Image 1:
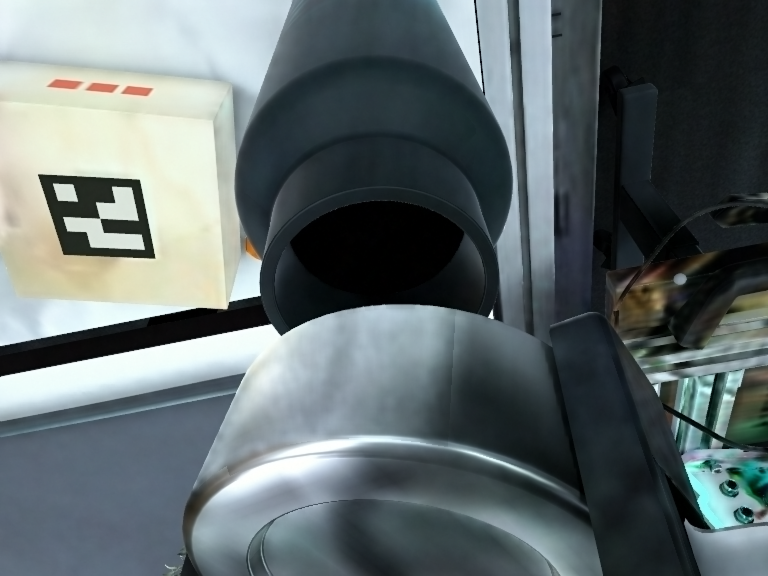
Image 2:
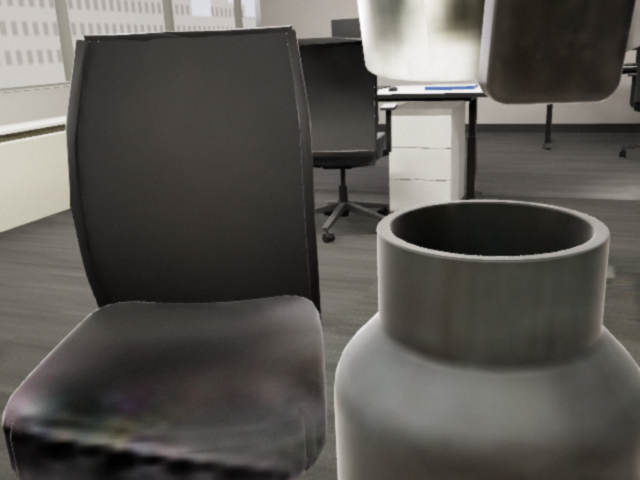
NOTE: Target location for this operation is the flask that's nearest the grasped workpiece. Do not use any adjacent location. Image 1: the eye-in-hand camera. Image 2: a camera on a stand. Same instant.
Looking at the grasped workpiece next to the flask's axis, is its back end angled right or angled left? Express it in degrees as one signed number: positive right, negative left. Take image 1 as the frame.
-10.3
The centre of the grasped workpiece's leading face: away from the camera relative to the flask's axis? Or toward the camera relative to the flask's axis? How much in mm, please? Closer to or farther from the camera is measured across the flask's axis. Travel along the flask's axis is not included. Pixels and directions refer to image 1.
Away, 0.5 mm
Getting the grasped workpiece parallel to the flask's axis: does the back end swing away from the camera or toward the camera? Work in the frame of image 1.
Away
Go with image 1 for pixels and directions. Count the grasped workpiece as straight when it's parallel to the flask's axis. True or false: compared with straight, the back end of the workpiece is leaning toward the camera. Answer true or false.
true
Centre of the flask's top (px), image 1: [380, 293]
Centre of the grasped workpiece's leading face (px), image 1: [417, 446]
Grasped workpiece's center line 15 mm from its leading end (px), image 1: [407, 538]
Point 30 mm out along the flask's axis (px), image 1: [387, 410]
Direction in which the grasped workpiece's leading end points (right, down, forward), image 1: [0.14, -0.60, 0.79]
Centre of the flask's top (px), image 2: [488, 224]
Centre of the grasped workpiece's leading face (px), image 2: [501, 47]
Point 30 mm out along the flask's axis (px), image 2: [492, 83]
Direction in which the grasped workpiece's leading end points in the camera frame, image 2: [0.16, 0.90, 0.41]
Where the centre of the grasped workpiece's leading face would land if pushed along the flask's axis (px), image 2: [495, 220]
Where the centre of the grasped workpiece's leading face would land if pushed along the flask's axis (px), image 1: [401, 293]
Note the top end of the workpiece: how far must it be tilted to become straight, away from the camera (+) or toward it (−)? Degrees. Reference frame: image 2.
9.5°
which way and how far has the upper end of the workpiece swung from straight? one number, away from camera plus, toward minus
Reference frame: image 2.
-9.5°
